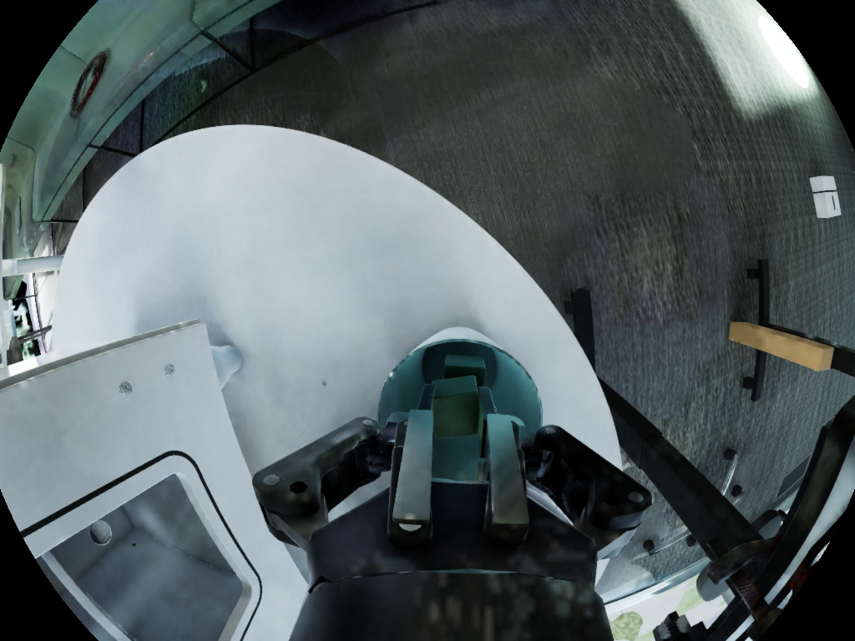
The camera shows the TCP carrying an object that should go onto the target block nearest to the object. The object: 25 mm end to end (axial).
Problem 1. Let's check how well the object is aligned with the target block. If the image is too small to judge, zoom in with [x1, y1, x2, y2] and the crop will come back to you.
[410, 330, 510, 430]
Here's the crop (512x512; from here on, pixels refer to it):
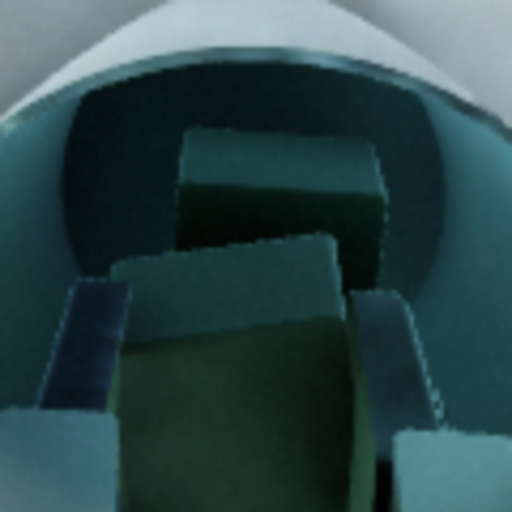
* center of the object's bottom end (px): (236, 345)
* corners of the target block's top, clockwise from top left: (177, 182), (390, 197), (367, 390), (162, 376)
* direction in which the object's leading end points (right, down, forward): [0.09, -0.18, 0.98]
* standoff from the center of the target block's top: 11 mm
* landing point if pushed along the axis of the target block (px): (237, 309)

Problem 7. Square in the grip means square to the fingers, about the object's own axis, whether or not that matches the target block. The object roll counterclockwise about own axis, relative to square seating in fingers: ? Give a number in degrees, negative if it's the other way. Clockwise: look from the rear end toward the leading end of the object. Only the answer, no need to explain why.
12

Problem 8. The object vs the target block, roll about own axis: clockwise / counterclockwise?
counterclockwise

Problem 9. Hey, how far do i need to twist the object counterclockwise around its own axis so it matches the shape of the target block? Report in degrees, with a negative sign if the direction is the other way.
-13

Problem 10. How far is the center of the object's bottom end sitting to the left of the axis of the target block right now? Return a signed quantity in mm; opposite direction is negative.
5

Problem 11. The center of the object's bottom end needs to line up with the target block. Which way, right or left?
right

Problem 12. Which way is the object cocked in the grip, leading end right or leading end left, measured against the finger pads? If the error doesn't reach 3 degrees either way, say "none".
none

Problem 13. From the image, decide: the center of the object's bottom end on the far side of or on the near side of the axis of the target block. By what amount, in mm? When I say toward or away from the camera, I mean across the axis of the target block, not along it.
far side, 3 mm
